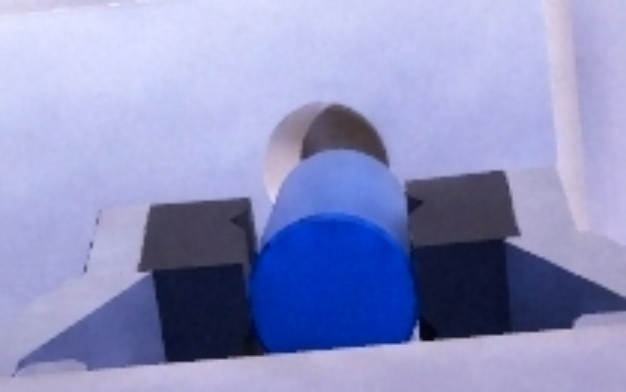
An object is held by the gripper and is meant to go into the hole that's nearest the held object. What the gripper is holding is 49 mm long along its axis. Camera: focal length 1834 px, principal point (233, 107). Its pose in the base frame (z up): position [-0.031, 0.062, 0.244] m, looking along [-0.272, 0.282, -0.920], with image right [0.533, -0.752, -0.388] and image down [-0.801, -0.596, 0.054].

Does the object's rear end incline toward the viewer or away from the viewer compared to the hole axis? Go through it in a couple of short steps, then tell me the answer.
Leading end at (341, 215)
30 mm back along its center line: (336, 262)
If it were straight, that would be at (241, 247)
The difference has a component of 81.2 px toward the viewer
At about 9.21 px/mm, that's 81.2 / 9.21 = 8.8 mm
Its rear end leans asin(8.8 / 30) = 17° that way, so its leading end points away from the viewer
Final answer: Toward

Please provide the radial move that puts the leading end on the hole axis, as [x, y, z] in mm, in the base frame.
[-4.0, 10.6, 0.0]

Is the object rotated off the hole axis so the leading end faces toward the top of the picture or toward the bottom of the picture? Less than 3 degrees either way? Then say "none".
Up

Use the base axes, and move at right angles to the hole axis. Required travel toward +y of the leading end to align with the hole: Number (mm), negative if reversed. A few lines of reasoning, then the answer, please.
Move toward the bottom of the picture ≈ -6.0 mm, along [-0.61, -0.79, 0.00]
Move away from the viewer ≈ 9.6 mm, along [-0.79, 0.61, 0.00]
y: -6.0 × -0.79 + 9.6 × 0.61 = 10.6 mm
Final answer: 10.6

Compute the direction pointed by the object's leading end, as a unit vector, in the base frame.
[-0.15, 0.28, -0.95]

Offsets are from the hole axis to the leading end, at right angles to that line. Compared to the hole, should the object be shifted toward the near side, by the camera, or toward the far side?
Toward the far side, 9.6 mm.

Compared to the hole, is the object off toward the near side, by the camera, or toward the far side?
Toward the near side, 9.6 mm.

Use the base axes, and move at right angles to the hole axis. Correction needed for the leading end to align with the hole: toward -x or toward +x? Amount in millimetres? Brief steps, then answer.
Move toward the bottom of the picture ≈ -6.0 mm, along [-0.61, -0.79, 0.00]
Move away from the viewer ≈ 9.6 mm, along [-0.79, 0.61, 0.00]
x: -6.0 × -0.61 + 9.6 × -0.79 = -3.9 mm
Final answer: -x, 3.9 mm
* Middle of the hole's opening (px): (325, 169)
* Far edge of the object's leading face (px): (277, 236)
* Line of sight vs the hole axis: 21 degrees
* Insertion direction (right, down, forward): [0.39, -0.05, 0.92]
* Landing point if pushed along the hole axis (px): (405, 194)
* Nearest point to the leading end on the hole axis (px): (253, 186)
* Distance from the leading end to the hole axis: 11.3 mm
